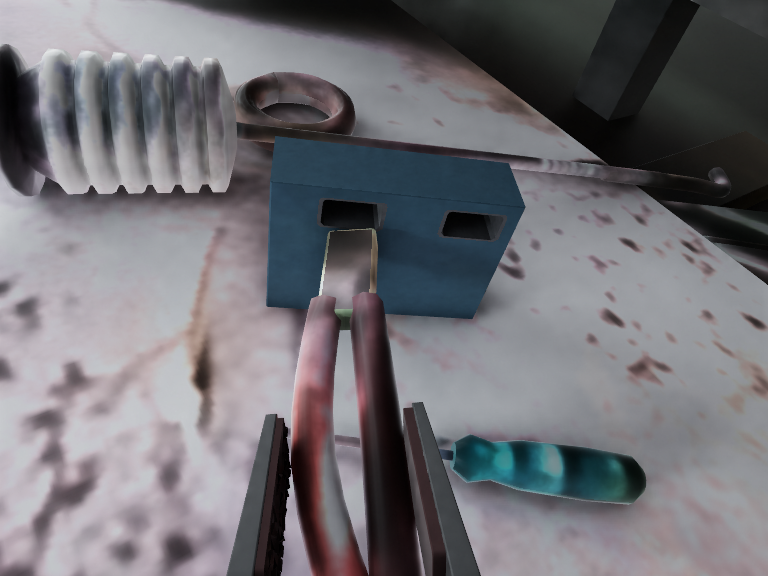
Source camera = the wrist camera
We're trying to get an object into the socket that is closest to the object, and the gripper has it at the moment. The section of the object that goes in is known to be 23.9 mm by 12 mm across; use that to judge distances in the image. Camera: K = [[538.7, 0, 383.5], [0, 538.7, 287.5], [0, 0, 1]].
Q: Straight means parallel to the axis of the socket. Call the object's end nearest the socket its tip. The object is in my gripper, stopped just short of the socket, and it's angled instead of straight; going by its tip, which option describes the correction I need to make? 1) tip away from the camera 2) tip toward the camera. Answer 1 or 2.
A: 2
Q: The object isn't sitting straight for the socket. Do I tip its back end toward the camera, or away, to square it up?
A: Away
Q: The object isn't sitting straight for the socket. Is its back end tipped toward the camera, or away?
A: Toward
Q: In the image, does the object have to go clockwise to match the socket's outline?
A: Yes.
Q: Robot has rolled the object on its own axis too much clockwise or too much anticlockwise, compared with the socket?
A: anticlockwise
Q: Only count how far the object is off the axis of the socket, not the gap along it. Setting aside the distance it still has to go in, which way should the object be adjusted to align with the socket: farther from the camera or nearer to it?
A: Nearer
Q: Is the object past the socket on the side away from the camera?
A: Yes
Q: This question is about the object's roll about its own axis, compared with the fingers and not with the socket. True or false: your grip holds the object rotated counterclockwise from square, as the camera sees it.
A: True
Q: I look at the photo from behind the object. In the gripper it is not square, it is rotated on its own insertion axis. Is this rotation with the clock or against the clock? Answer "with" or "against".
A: against
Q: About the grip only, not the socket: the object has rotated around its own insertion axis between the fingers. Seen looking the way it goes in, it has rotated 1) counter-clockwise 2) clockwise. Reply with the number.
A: 1
